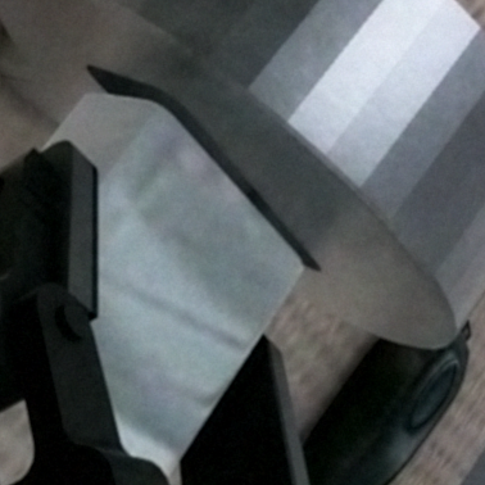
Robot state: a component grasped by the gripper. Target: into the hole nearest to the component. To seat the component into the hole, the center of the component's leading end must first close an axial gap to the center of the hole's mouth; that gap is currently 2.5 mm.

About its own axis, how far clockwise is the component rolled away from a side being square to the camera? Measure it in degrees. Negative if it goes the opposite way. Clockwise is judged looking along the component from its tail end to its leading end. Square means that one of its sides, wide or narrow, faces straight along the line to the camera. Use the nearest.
35
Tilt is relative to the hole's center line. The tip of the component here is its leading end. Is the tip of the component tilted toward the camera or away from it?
away
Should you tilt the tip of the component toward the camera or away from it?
toward
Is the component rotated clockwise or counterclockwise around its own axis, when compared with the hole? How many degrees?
counterclockwise, 4 degrees
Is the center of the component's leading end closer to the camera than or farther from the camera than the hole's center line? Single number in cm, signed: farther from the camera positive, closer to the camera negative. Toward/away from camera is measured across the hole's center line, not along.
-0.1
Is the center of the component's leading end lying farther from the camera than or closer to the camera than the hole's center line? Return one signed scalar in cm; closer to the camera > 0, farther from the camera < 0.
0.1
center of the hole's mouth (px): (205, 171)
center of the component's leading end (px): (199, 179)
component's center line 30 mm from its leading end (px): (108, 305)
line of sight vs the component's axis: 73 degrees
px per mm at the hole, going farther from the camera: 1.1
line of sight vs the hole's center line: 77 degrees
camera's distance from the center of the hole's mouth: 19.2 cm
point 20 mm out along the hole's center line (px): (142, 250)
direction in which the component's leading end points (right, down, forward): [0.57, -0.76, 0.32]
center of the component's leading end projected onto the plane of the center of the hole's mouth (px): (206, 170)
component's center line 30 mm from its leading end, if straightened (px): (101, 301)
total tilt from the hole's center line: 6 degrees
